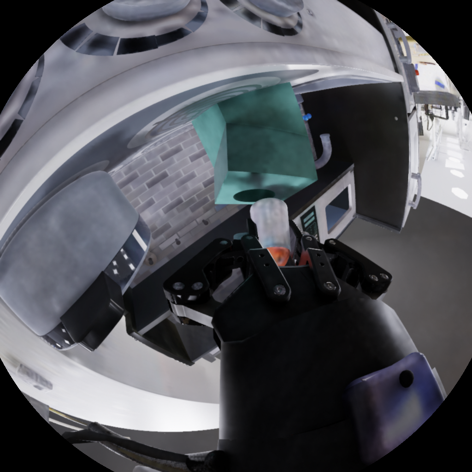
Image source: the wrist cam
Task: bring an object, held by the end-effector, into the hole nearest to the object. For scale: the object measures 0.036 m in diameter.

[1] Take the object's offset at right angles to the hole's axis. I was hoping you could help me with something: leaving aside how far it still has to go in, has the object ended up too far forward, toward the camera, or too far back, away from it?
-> back

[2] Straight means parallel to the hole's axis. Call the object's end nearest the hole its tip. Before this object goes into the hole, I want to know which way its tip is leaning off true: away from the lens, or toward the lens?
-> Away from the lens

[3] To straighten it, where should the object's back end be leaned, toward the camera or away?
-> It should be leaned away from the camera.

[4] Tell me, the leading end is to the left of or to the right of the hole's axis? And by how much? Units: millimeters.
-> Right, 12 mm

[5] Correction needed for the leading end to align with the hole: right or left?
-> Left

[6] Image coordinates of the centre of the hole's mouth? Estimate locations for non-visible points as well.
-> (254, 196)

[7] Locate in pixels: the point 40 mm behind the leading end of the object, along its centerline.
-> (272, 246)

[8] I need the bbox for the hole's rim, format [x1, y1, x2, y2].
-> [233, 189, 275, 202]

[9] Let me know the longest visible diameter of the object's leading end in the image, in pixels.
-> 37 px

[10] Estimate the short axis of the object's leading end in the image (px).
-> 20 px

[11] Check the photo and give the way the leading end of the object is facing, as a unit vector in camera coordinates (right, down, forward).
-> [0.00, -0.91, 0.42]

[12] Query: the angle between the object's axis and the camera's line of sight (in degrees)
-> 56.7°

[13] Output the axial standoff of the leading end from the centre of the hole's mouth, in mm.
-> 10 mm

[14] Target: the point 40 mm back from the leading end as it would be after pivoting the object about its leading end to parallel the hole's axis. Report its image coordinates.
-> (271, 249)

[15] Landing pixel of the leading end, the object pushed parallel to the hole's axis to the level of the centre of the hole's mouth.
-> (267, 198)

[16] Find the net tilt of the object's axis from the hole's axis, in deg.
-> 19.9°
